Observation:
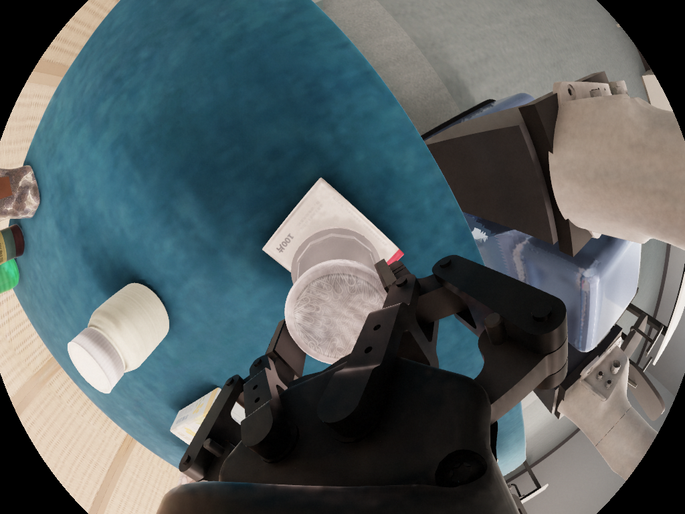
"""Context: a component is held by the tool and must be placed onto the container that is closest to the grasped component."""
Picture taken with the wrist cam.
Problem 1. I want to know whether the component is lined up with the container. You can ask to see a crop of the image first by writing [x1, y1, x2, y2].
[250, 200, 470, 420]
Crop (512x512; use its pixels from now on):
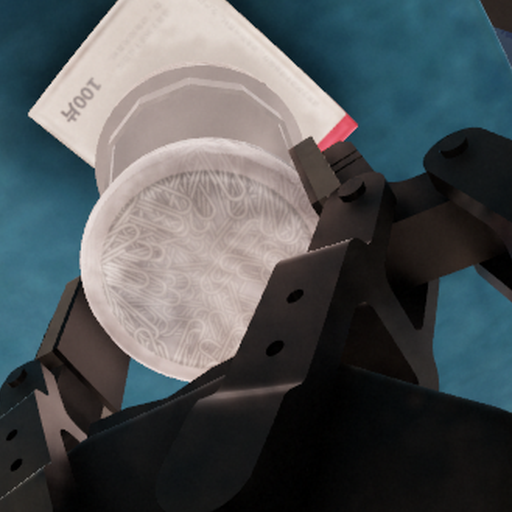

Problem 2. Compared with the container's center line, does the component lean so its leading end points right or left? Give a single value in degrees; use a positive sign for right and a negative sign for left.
6

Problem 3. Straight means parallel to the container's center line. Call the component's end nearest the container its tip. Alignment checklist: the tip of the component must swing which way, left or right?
left
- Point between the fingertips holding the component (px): (206, 244)
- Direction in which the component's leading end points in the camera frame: [0.05, -0.18, 0.98]
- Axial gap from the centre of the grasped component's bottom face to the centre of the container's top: 24.6 mm

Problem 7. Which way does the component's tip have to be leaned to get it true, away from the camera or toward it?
Toward

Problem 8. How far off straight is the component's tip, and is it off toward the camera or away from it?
9°, away from the camera
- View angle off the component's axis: 23°

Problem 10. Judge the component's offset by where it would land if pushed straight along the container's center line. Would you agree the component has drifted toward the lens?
No

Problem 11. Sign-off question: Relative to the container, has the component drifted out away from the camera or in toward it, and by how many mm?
Out away from the camera, 11.1 mm
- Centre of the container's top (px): (202, 181)
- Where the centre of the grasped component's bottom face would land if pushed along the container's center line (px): (206, 216)
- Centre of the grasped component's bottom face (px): (211, 260)
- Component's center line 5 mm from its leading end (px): (210, 268)
